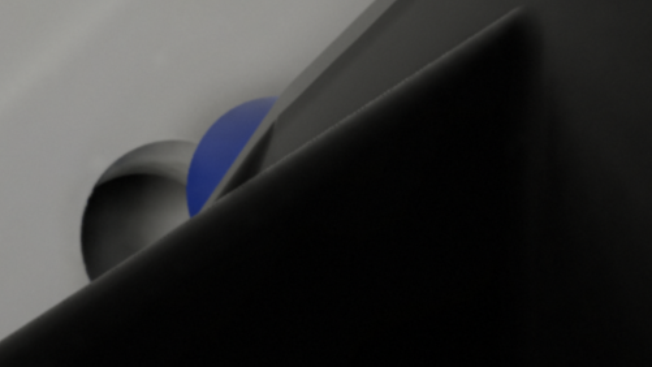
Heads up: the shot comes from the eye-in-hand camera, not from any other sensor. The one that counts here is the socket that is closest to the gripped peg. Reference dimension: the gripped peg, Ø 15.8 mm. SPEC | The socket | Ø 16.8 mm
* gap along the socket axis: 0.48 cm
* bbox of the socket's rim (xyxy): [82, 141, 274, 338]
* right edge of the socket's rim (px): (275, 243)
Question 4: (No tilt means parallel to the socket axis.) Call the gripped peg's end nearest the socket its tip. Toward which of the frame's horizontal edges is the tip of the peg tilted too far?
Toward the top edge
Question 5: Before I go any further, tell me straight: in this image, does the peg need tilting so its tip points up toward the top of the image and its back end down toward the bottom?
No
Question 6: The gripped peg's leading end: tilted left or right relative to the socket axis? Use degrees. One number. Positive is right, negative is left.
0
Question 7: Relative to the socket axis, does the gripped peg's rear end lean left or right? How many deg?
0°
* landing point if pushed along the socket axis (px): (258, 200)
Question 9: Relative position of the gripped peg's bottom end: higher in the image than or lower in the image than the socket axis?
higher
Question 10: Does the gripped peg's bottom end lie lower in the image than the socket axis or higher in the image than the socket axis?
higher
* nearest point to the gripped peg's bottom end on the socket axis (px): (194, 227)
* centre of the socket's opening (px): (180, 237)
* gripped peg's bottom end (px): (275, 189)
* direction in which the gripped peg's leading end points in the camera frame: [-0.29, 0.10, 0.95]
